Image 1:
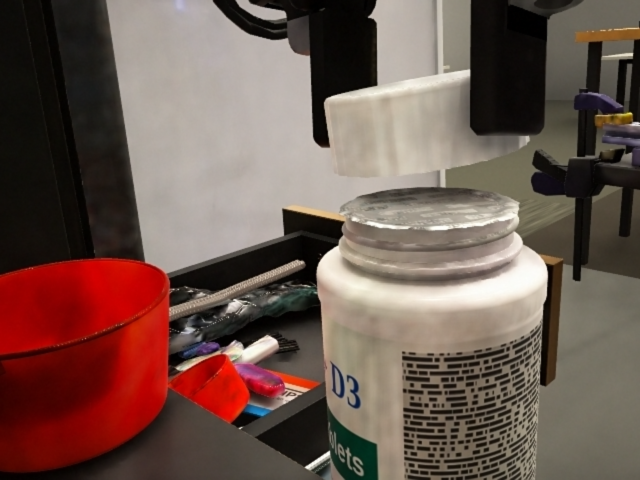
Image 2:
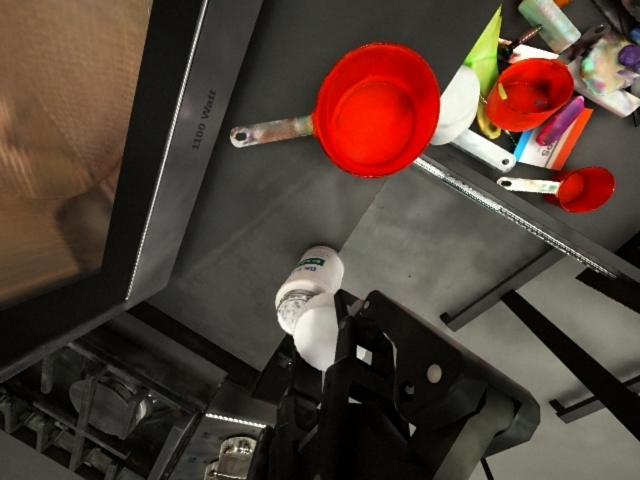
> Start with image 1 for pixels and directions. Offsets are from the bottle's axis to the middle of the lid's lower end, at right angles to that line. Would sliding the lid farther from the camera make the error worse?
Yes

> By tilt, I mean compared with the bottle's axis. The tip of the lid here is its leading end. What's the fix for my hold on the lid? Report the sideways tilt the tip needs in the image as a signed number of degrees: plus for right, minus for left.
-7.0°

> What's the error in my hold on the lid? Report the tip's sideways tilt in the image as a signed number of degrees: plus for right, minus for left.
7.0°

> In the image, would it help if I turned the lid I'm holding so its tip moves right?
No
